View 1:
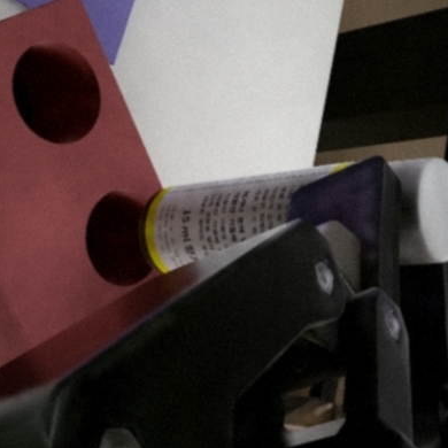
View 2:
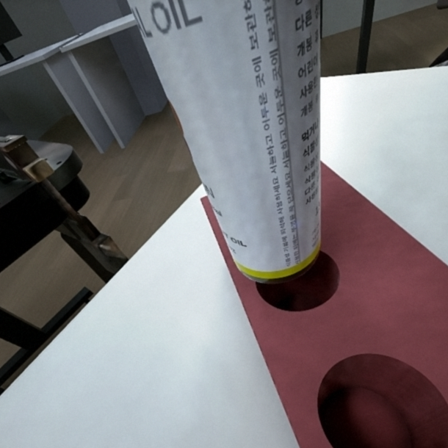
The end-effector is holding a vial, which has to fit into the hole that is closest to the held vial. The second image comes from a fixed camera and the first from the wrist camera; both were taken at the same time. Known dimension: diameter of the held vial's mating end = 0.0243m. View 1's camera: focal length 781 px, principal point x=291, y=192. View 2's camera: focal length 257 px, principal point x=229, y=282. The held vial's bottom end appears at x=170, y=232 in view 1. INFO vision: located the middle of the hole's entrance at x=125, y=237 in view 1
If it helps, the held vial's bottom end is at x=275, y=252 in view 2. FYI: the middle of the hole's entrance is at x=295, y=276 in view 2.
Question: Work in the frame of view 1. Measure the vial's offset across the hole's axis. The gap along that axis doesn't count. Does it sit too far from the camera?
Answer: Yes.

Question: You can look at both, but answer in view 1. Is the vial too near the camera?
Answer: No

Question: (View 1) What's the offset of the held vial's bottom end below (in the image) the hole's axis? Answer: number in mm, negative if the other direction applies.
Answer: -0.5

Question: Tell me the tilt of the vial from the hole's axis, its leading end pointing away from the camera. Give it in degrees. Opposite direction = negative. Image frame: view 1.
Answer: 0

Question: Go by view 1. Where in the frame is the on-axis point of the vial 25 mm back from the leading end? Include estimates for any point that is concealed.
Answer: x=243, y=227

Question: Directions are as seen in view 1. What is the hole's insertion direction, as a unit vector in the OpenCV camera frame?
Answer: [-0.79, 0.08, 0.61]

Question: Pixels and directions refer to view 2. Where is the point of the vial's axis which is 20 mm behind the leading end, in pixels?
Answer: x=265, y=192

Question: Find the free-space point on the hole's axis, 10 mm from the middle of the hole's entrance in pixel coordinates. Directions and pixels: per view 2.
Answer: x=293, y=254

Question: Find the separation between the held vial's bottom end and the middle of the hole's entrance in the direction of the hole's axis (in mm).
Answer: 12.0

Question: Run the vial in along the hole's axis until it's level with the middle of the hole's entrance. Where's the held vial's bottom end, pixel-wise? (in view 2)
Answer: x=280, y=277

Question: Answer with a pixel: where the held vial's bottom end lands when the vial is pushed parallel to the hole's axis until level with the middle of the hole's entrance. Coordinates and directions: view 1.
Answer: x=139, y=234

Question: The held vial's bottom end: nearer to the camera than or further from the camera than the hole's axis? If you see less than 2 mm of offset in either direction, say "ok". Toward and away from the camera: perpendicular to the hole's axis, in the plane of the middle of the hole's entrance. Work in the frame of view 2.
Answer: ok
